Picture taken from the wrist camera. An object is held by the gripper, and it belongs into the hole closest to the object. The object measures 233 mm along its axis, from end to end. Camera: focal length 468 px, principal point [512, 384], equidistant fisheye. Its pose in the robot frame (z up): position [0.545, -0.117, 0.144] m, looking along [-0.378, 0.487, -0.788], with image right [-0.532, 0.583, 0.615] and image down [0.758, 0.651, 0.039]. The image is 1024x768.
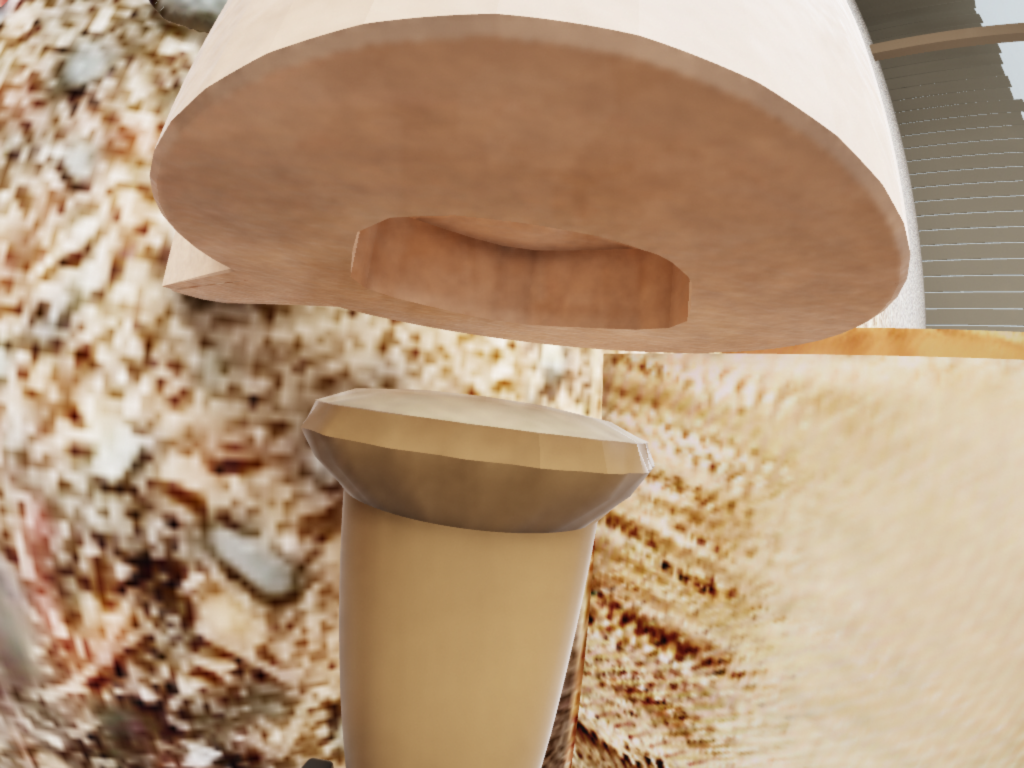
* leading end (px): [484, 396]
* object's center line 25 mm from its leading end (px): [463, 566]
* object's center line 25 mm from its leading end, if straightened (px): [463, 565]
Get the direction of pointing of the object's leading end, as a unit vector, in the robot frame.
[-0.85, -0.53, -0.02]
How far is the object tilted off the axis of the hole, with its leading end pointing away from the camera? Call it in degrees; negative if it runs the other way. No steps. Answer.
1.5
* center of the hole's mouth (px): [520, 291]
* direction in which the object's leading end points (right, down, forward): [0.13, -0.99, 0.08]
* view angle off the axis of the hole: 75.7°
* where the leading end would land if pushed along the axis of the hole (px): [500, 281]
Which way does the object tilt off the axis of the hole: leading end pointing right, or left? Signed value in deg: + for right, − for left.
0.0
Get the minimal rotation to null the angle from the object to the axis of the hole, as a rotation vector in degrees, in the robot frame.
[-1, 1, 1]
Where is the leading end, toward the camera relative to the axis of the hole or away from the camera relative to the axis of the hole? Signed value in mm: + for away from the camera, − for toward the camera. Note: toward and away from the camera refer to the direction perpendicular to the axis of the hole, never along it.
-4.2
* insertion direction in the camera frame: [0.13, -0.99, 0.05]
